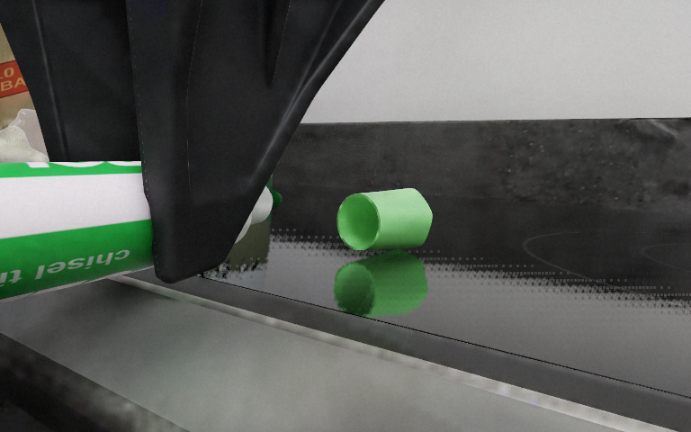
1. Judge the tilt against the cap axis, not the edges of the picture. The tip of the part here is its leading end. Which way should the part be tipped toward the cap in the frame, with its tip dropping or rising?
dropping

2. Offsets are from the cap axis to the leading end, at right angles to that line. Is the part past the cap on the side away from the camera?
No

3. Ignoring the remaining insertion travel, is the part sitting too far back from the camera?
No.

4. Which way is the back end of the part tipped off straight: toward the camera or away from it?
The back end is tipped toward the camera.

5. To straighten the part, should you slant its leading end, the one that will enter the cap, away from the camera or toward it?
toward

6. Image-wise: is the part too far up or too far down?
Too far up
